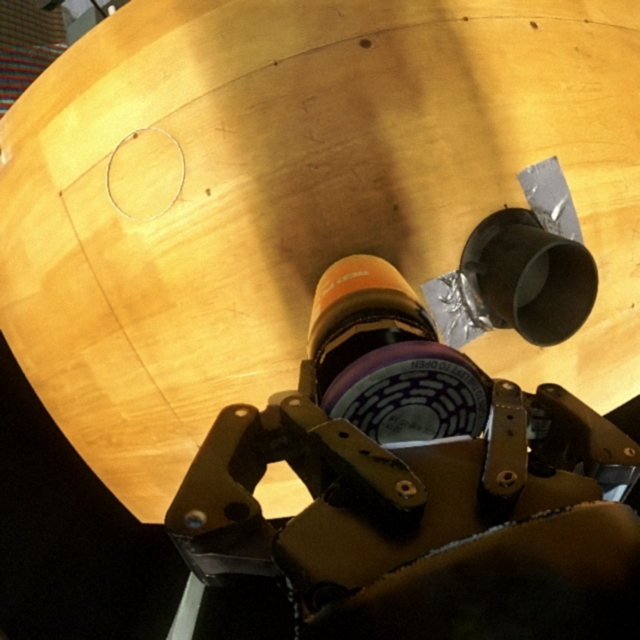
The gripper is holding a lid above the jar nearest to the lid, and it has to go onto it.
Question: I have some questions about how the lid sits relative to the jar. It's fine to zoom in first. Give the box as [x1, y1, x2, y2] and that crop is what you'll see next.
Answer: [230, 250, 510, 530]
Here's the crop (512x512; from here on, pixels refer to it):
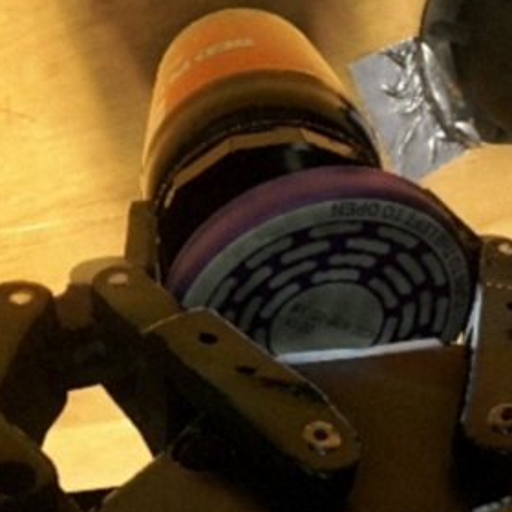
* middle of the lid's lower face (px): [318, 306]
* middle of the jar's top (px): [279, 256]
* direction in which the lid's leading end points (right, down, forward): [-0.01, -0.37, 0.93]
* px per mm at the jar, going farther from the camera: 3.4
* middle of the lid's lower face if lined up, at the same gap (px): [289, 305]
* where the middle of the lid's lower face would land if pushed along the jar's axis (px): [305, 257]
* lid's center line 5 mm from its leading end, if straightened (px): [322, 321]

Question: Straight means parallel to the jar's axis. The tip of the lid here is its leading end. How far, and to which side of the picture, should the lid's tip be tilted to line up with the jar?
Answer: 3° to the right

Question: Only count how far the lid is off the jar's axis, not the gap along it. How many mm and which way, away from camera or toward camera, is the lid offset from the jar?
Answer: 2 mm away from the camera.

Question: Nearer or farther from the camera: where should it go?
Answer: nearer
